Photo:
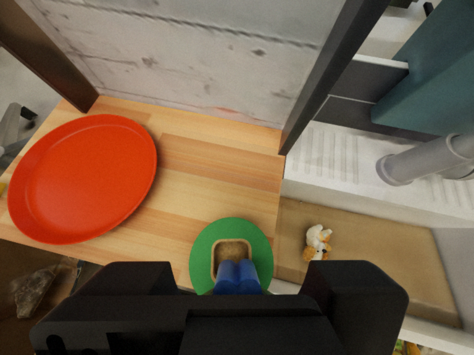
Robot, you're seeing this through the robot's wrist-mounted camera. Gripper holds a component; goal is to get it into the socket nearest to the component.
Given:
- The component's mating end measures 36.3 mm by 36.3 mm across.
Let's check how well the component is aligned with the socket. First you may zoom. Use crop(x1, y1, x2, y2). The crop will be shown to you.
crop(160, 195, 320, 355)
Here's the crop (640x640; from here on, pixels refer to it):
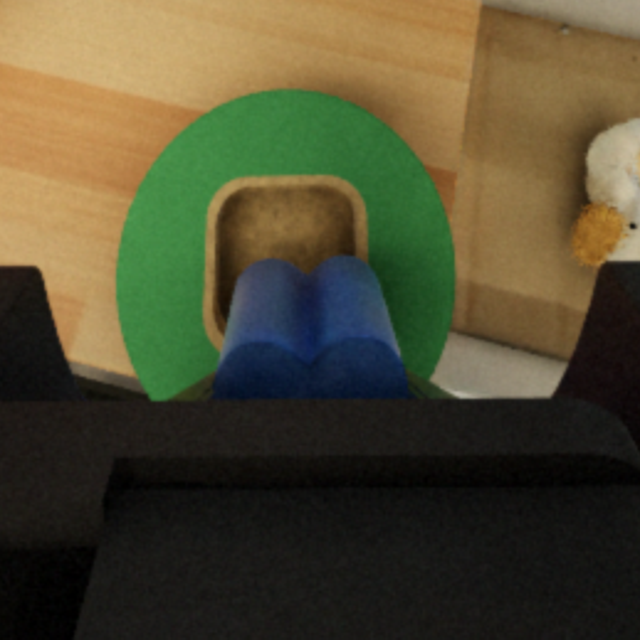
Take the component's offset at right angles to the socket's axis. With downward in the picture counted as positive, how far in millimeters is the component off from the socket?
+14.9 mm
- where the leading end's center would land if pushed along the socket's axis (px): (308, 329)
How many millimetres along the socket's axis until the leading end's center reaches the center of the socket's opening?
Unclear when looking along the axis: probably 0 to 18 mm. A look from the side would help.
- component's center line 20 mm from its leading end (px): (309, 383)
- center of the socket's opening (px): (287, 263)
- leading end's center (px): (308, 334)
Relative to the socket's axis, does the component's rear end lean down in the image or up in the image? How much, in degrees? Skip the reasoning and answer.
down, 10 degrees
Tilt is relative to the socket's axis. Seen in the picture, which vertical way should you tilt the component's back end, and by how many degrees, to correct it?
Up, 10°
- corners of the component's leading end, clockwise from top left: (233, 258), (378, 253), (385, 413), (235, 419)
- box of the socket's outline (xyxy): [211, 184, 362, 349]
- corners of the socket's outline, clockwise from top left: (217, 186), (356, 184), (362, 346), (211, 349)
